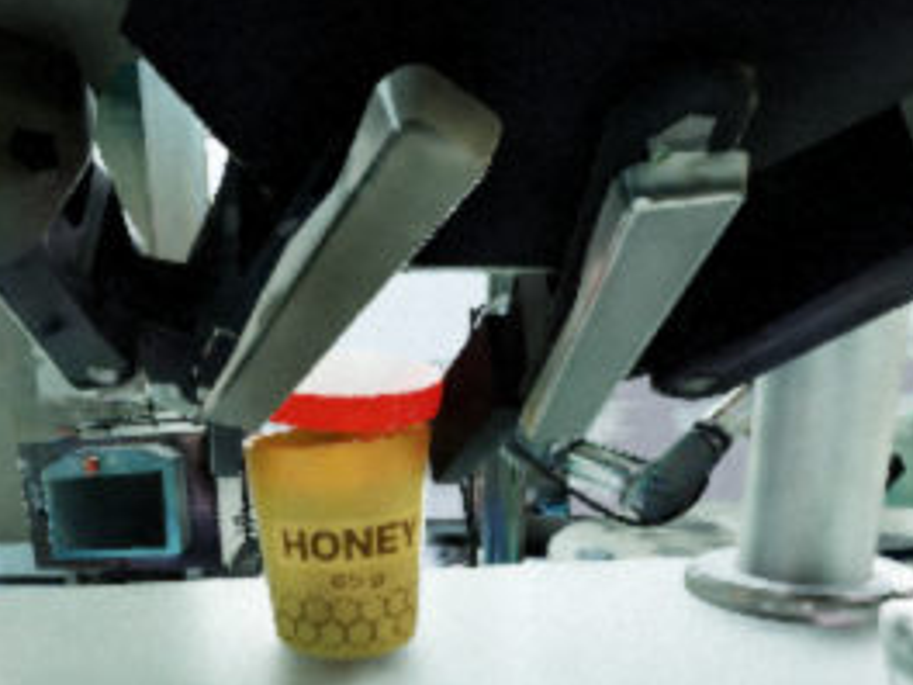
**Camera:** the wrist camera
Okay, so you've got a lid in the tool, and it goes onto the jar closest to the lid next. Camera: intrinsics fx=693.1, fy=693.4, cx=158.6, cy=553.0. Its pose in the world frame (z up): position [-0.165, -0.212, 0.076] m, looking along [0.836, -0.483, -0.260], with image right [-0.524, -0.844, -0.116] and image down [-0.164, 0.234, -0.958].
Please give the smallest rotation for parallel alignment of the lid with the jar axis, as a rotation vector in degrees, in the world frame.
[2, 14, 0]
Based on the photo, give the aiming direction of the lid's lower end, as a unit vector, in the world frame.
[0.23, -0.03, -0.97]
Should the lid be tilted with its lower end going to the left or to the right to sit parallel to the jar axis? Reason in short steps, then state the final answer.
Lower end at x=331, y=401
10 mm back along its center line: x=335, y=359
If it were straight, that would be at x=329, y=358
The difference has a component of 6.1 px to the right
At about 4.32 px/mm, that's 6.1 / 4.32 = 1.4 mm
Its top leans asin(1.4 / 10) = 8° that way, so its lower end points to the left
Final answer: right
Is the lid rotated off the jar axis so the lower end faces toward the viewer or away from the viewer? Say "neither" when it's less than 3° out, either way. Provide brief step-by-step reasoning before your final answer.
If it were straight, the lid would be seen about 86° from end-on
It's seen about 75° from end-on
Its top leans 86 - 75 = 11° toward the viewer, so its lower end points away from the viewer
Final answer: away
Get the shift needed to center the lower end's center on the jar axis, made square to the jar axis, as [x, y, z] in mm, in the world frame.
[0.2, -0.1, 0.0]
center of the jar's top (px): x=332, y=432
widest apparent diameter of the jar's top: 190 px
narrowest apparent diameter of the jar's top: 22 px
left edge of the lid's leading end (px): x=229, y=397
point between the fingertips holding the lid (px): x=328, y=447
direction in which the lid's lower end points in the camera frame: [0.02, 0.89, 0.46]
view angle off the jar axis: 83°
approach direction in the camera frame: [0.12, 0.96, 0.26]
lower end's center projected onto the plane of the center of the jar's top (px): x=333, y=432
